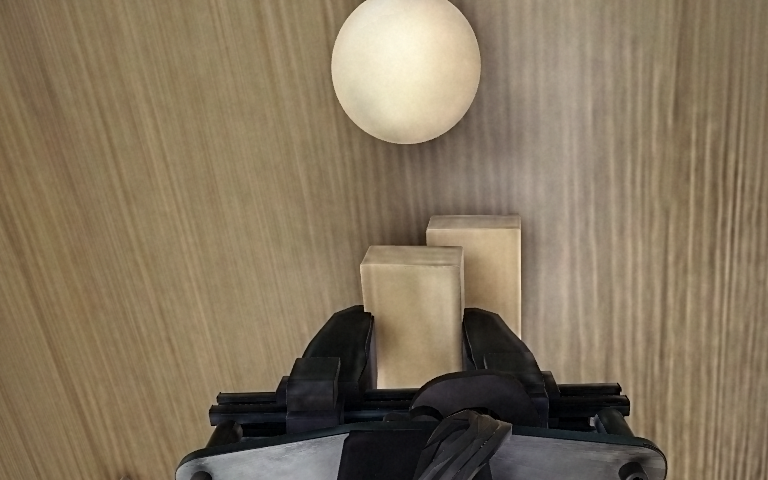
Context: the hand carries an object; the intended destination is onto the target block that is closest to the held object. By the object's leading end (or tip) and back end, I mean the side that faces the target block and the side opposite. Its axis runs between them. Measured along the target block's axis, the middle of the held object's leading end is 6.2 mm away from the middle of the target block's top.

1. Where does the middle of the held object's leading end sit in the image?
[420, 329]
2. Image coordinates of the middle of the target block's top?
[476, 354]
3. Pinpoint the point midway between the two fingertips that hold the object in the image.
[415, 338]
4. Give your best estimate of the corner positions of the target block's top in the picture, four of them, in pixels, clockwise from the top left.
[424, 228], [522, 227], [522, 465], [439, 460]
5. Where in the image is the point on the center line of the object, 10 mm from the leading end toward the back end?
[416, 346]
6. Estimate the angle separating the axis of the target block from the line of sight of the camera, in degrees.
31.9 degrees
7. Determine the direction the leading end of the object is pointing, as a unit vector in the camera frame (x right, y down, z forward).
[0.18, -0.39, 0.90]
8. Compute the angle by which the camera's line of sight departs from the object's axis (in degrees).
32.2 degrees
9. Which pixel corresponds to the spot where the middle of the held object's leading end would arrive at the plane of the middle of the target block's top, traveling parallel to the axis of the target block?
[422, 320]
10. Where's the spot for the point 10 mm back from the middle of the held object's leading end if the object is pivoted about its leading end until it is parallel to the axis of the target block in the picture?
[416, 345]
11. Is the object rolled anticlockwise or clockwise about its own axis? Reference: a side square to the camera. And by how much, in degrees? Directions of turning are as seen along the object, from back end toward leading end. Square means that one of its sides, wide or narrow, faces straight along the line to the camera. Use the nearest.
anticlockwise, 14.3 degrees
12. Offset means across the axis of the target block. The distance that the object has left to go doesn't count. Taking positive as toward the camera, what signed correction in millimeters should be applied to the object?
-9.2 mm
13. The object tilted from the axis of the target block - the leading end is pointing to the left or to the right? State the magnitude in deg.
left, 0.8 degrees
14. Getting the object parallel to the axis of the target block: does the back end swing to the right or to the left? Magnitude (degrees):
left, 0.8 degrees
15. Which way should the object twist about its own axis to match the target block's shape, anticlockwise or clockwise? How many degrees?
anticlockwise, 0.9 degrees
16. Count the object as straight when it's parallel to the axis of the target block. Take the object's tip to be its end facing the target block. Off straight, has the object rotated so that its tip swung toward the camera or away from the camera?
Toward the camera
